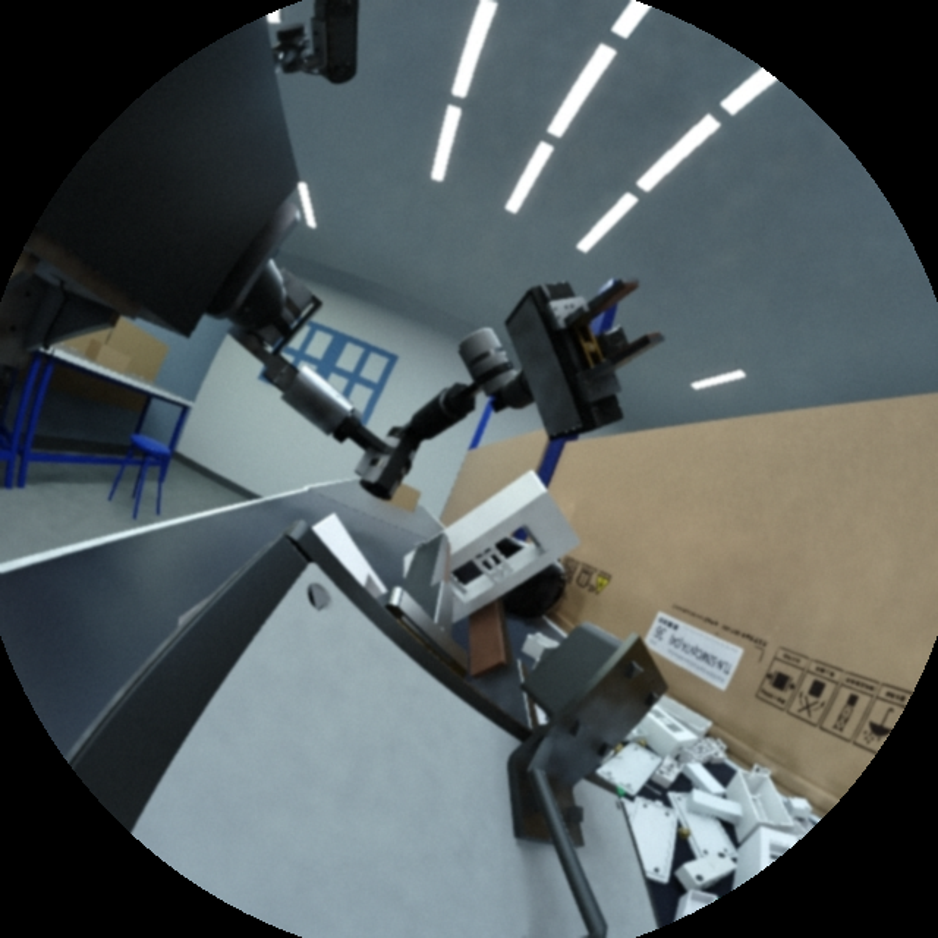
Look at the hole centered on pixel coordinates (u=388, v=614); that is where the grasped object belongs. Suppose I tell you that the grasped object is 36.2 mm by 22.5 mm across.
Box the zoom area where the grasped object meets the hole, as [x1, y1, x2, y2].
[340, 470, 650, 780]
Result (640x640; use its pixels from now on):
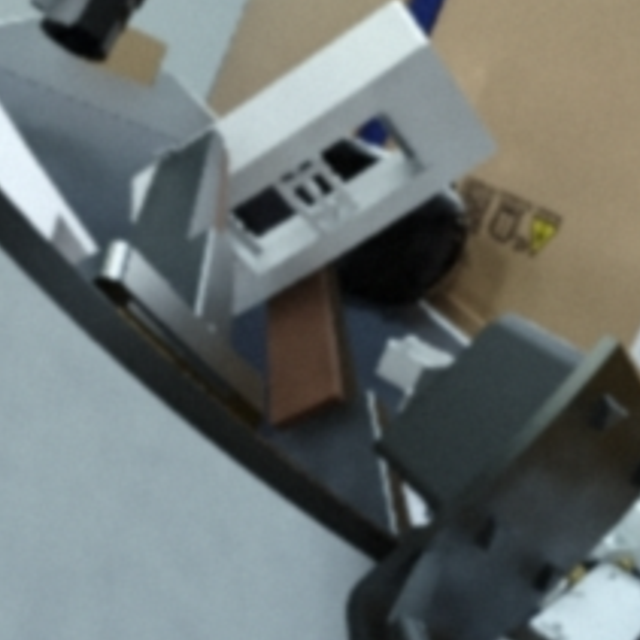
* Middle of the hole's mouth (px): [100, 297]
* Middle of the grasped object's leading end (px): [176, 253]
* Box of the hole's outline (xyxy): [41, 211, 150, 388]
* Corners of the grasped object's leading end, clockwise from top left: [131, 180], [220, 267], [224, 326], [124, 236]
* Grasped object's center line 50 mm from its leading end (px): [349, 144]
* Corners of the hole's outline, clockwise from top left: [58, 211], [150, 334], [149, 388], [41, 251]
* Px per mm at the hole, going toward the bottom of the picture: 4.4
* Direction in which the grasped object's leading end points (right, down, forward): [-0.81, 0.58, 0.12]
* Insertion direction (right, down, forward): [-0.84, 0.53, -0.11]
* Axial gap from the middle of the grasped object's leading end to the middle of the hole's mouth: 18 mm
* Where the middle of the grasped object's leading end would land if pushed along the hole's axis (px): [116, 288]

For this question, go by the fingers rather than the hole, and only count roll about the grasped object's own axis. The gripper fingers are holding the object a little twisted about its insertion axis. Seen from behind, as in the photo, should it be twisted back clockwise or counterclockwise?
Clockwise

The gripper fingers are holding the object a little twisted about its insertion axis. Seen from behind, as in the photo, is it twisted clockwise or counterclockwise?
Counterclockwise

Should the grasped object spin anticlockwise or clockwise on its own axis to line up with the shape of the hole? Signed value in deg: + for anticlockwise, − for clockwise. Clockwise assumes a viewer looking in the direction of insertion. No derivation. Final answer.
-13.0

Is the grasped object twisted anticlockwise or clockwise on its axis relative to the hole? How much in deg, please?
Anticlockwise, 13.0°

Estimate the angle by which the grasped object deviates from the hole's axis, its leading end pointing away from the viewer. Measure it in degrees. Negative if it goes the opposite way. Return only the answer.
13.2

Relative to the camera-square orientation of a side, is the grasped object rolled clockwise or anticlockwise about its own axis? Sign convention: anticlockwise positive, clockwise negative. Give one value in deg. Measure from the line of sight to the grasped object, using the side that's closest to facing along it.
32.4

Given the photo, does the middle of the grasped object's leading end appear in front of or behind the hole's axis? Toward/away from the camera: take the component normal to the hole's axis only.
Behind
